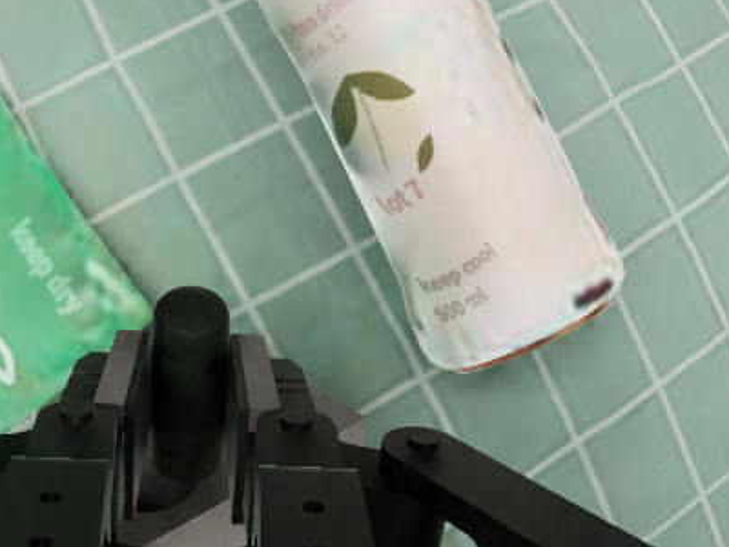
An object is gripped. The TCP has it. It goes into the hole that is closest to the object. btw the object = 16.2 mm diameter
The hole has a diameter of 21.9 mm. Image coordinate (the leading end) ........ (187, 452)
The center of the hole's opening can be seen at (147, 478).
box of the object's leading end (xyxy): [149, 424, 224, 482]
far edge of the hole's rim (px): (147, 448)
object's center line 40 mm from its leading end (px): (190, 316)
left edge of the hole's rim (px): (97, 479)
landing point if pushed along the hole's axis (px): (187, 473)
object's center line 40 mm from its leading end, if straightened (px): (186, 288)
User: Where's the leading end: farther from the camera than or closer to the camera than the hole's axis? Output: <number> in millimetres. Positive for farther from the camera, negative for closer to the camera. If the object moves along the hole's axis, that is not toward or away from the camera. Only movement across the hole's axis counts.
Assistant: 2
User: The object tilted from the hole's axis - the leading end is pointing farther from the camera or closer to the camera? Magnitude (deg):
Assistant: farther, 13 degrees
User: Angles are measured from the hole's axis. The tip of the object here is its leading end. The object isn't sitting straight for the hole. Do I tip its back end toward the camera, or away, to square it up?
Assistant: Away
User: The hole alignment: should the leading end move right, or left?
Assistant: left
